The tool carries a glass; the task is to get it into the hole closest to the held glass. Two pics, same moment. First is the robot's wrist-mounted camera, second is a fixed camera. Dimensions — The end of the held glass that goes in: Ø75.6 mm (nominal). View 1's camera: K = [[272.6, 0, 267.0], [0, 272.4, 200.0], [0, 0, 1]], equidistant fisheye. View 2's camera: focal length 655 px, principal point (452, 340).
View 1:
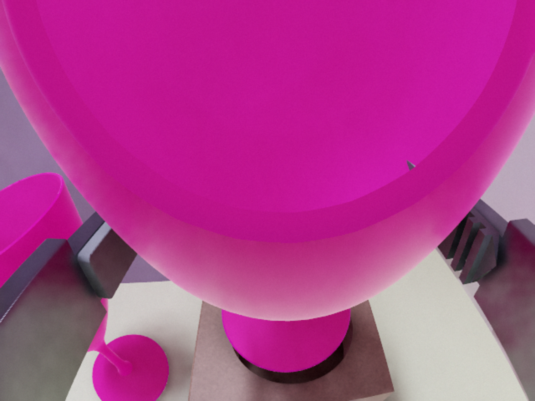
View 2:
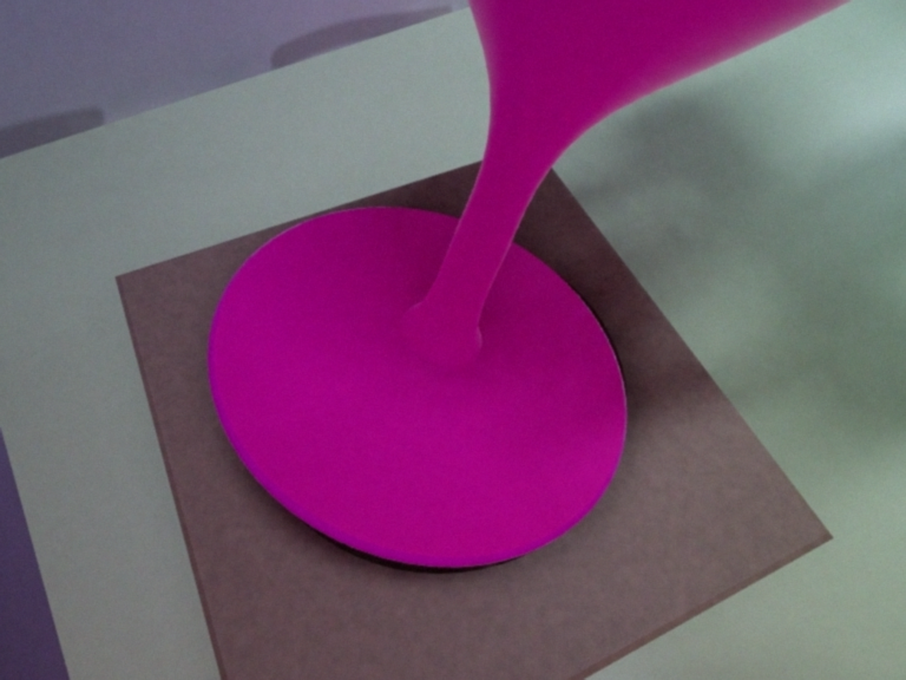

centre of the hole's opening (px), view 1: (291, 326)
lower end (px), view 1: (286, 308)
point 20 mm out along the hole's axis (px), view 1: (291, 309)
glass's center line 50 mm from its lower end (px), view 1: (286, 273)
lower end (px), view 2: (431, 358)
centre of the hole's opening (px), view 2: (440, 379)
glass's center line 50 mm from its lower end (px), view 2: (531, 125)
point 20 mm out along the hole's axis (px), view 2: (442, 326)
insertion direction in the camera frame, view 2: [-0.03, 0.52, 0.85]
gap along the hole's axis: 15.8 mm
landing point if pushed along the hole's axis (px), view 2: (430, 397)
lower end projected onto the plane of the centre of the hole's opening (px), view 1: (286, 322)

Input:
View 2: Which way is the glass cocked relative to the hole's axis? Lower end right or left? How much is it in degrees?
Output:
left, 13.9 deg

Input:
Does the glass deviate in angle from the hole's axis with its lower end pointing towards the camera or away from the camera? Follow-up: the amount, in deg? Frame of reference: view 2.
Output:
towards, 6.7 deg

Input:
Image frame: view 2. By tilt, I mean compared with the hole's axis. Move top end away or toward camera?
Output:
toward

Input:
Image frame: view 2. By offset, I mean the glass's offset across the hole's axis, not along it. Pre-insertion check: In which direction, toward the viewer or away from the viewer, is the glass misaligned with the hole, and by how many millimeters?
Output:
Toward the viewer, 4.2 mm

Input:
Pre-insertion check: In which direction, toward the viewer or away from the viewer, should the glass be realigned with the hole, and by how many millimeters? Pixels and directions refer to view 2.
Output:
Away from the viewer, 4.2 mm

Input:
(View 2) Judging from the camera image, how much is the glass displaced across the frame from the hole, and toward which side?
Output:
1.8 mm toward the left

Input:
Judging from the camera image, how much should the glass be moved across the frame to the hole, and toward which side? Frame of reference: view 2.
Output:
1.8 mm toward the right
